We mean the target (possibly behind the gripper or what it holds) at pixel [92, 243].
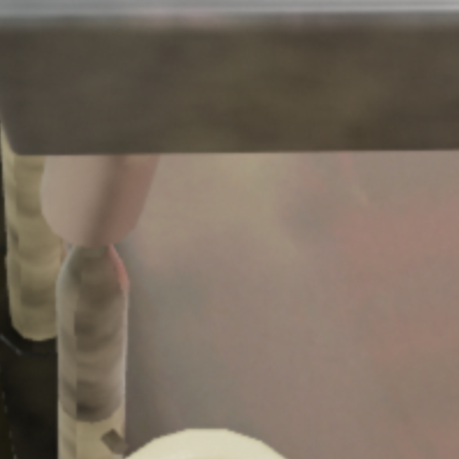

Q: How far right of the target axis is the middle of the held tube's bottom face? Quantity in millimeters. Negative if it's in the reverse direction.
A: 0
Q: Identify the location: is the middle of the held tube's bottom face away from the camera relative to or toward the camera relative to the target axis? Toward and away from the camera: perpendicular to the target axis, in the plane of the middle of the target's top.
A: away
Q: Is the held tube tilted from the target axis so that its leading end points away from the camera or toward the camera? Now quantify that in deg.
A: away, 6°
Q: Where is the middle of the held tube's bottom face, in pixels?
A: (92,199)
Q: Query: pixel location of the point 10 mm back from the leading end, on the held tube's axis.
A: (99,169)
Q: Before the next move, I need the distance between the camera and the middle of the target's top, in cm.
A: 24.1 cm
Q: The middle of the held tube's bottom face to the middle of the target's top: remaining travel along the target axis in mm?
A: 9 mm
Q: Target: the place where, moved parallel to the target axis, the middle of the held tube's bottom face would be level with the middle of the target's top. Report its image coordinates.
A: (91,231)
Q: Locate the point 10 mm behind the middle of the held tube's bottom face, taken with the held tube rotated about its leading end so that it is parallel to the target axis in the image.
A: (92,161)
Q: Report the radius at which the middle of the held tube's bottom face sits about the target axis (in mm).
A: 2 mm
